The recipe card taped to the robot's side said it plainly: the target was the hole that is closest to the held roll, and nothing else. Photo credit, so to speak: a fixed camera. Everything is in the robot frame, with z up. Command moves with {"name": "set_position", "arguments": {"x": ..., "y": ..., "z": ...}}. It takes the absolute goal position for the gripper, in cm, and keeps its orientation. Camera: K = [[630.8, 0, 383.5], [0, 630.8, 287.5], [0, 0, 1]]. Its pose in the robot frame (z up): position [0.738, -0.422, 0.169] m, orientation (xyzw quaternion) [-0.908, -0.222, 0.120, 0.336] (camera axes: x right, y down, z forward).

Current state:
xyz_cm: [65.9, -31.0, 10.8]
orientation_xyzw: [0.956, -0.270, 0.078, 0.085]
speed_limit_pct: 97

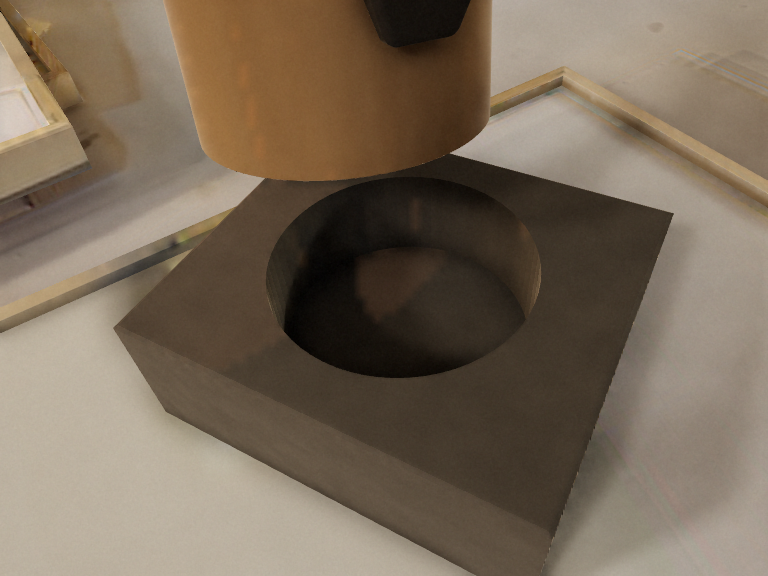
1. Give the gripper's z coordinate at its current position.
10.8 cm

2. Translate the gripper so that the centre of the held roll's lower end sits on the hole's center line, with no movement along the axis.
{"name": "set_position", "arguments": {"x": 67.8, "y": -32.1, "z": 10.8}}

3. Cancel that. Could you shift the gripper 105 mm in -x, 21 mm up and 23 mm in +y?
{"name": "set_position", "arguments": {"x": 55.4, "y": -28.7, "z": 12.9}}
